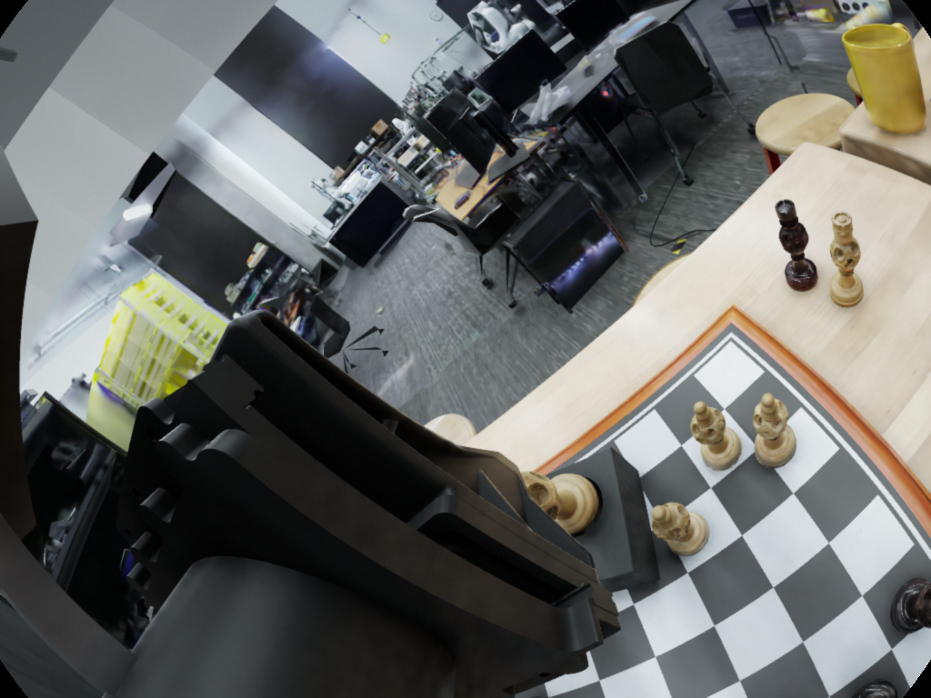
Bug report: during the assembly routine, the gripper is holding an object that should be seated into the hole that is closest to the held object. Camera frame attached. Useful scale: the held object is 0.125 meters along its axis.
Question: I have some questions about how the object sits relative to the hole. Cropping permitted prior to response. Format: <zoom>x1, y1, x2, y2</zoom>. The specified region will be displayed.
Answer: <zoom>510, 450, 630, 570</zoom>
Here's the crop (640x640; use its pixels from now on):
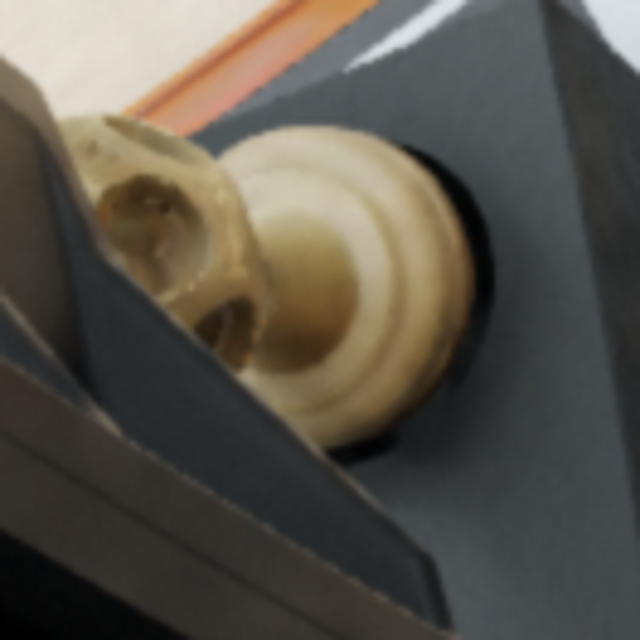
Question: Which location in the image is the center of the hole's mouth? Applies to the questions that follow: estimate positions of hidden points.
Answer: x=335, y=304
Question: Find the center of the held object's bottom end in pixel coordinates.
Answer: x=323, y=289
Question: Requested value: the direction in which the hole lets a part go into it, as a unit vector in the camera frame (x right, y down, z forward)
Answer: [0.68, 0.54, 0.49]
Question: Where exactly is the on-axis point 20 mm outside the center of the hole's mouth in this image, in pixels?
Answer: x=245, y=256
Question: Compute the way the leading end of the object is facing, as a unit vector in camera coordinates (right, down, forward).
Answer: [0.63, 0.35, 0.70]
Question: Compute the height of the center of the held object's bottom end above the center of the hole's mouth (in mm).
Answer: 7.6 mm
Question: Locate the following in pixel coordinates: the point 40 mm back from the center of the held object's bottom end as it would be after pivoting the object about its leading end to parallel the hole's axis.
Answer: x=120, y=179
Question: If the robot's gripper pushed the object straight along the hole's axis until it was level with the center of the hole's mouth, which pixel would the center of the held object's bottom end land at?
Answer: x=356, y=306
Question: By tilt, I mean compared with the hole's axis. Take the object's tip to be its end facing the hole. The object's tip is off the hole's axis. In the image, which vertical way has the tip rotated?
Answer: Up
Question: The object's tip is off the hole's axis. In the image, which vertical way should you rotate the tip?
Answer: Down
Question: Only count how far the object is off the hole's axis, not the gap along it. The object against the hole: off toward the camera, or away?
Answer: toward the camera
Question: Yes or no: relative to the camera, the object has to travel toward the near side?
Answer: No
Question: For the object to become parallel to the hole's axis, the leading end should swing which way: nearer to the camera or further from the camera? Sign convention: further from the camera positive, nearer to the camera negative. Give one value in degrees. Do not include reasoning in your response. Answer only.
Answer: -13
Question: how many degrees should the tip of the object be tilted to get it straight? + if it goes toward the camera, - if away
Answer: +13°
